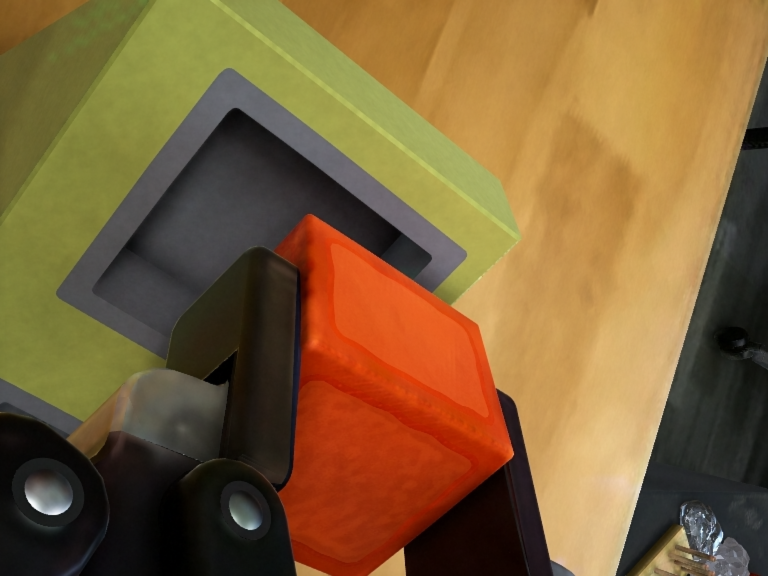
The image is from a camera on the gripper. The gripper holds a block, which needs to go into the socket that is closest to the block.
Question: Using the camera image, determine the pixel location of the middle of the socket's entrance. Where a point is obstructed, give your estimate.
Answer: (263, 273)
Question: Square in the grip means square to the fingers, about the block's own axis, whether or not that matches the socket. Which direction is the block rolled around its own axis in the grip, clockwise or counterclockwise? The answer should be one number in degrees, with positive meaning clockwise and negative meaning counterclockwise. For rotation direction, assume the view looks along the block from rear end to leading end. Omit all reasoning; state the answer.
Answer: -2
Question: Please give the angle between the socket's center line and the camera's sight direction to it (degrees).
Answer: 32
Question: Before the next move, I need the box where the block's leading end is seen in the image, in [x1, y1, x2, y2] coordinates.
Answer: [166, 209, 483, 446]
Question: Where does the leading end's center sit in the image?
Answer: (325, 342)
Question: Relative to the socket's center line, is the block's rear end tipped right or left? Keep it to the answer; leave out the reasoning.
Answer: Right
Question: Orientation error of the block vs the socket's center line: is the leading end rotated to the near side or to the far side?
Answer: Near side
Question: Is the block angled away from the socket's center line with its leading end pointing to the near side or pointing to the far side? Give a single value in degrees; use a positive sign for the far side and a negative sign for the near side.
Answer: -6
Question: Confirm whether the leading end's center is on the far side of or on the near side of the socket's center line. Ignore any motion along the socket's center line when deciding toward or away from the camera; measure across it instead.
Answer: Far side
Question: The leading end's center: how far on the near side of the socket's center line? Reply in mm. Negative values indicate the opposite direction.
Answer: -7.8
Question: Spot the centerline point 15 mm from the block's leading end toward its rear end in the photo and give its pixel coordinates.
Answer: (331, 409)
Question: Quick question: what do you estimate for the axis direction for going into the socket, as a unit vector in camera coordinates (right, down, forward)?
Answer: [-0.05, -0.54, 0.84]
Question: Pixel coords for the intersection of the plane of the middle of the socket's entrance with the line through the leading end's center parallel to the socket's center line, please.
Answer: (326, 315)
